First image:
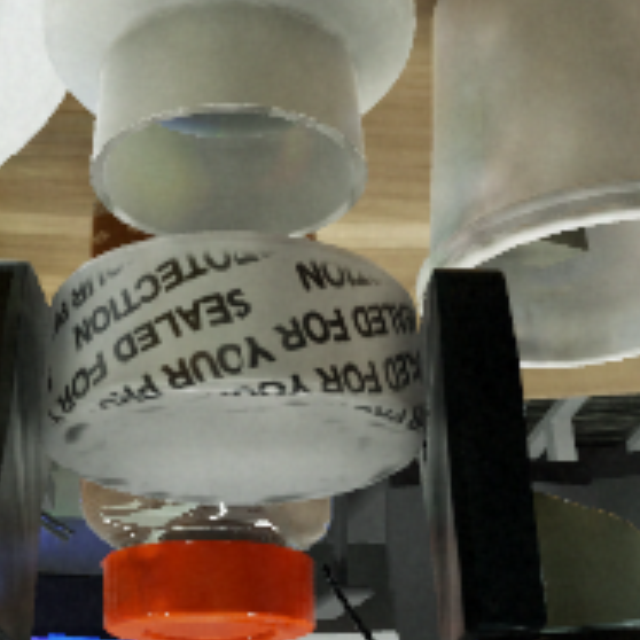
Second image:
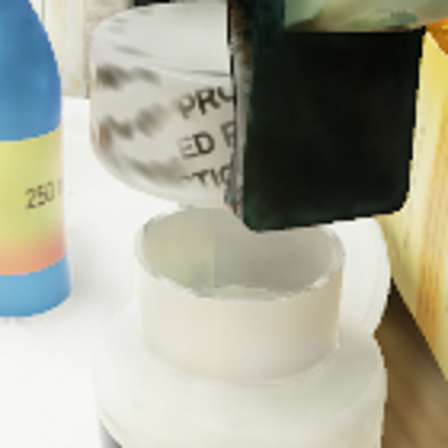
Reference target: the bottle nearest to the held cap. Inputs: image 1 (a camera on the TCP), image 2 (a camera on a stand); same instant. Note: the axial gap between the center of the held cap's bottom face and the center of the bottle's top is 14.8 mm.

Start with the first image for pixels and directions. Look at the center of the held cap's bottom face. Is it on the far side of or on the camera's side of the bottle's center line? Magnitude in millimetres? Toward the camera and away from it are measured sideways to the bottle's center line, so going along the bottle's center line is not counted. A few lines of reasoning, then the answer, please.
The first image: leading end at [233, 310], bottle at [228, 183]
The second image: leading end at [227, 152], bottle at [239, 245]
Let g be the gap along the axis, d the offset away from the first image's camera, and s the offset to the right in the first image
s ≈ 0.3 mm
In the first image it looks 13.8 mm out along the axis: 0.86 g + 0.52 d = 13.8
In the second image it looks -1.9 mm across the axis (right is positive): -0.93 d + 0.36 s = -1.9
Solving: g = 14.7 mm, d = 2.2 mm
Final answer: far side, 2.2 mm

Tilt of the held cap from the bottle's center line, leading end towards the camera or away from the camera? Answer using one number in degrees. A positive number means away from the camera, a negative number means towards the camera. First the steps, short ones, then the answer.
If it were straight, the held cap would be seen about 65° from end-on
It's seen about 64° from end-on
Its back end leans 65 - 64 = 1° towards the camera, so its leading end points away from the camera
Final answer: 1
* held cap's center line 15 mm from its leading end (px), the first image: [233, 440]
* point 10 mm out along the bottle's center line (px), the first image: [229, 262]
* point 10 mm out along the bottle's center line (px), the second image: [240, 182]
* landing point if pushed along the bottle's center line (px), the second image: [226, 248]
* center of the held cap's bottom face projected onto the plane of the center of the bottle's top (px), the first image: [232, 193]

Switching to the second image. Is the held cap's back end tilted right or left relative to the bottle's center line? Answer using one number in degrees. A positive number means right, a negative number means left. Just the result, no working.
0
